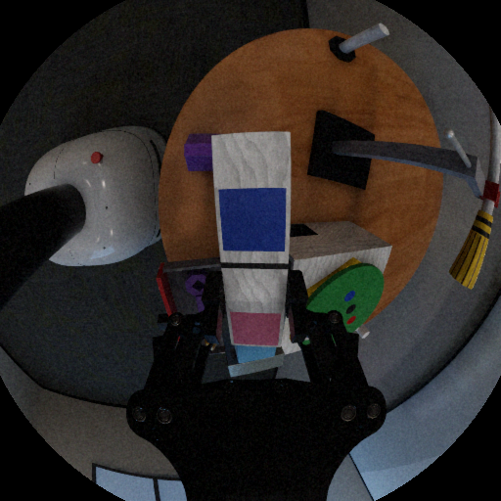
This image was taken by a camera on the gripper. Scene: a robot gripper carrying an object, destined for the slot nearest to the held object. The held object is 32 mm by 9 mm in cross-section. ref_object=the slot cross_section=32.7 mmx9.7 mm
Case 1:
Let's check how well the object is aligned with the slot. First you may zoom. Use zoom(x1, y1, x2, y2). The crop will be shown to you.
zoom(110, 150, 410, 450)
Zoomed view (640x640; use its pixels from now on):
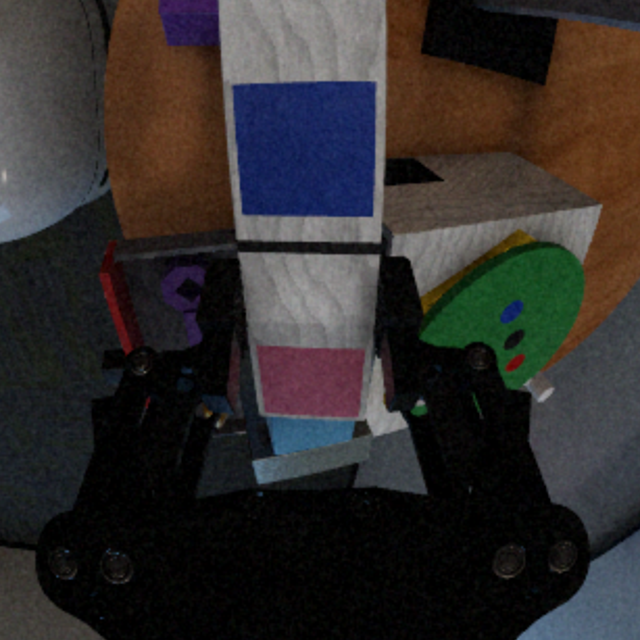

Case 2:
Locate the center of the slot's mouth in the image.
[304, 426]

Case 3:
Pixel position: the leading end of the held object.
[313, 408]

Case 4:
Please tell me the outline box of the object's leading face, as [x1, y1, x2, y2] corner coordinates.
[259, 395, 365, 421]

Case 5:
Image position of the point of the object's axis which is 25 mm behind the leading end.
[311, 350]

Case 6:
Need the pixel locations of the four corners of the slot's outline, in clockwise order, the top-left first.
[263, 424], [338, 409], [345, 426], [267, 443]

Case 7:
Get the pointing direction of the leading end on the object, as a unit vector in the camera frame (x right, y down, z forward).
[0.03, 0.92, 0.39]

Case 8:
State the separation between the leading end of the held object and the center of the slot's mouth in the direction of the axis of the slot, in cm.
4.12 cm

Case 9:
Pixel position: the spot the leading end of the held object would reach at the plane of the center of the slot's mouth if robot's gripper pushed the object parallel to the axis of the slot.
[313, 468]

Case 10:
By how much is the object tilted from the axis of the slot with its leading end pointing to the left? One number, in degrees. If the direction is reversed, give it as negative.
-1

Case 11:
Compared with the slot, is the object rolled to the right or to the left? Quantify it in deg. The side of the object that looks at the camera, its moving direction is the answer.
left, 19°

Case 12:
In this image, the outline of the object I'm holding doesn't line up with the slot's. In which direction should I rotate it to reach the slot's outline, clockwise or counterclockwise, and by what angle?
Counterclockwise, 19°.

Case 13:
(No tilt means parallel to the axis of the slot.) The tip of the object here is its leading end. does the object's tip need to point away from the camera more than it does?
yes

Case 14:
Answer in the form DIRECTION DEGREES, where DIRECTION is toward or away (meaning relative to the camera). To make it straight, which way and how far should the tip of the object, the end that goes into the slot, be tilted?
away 4

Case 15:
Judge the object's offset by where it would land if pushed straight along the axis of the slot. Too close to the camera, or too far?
Too close.

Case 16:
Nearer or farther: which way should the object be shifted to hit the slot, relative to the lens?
Farther

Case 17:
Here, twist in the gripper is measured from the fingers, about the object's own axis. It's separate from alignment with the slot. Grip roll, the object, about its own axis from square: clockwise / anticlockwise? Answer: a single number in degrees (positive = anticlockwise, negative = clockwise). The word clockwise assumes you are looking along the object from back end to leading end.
-5

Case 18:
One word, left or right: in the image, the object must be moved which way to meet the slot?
left

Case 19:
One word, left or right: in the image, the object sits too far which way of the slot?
right
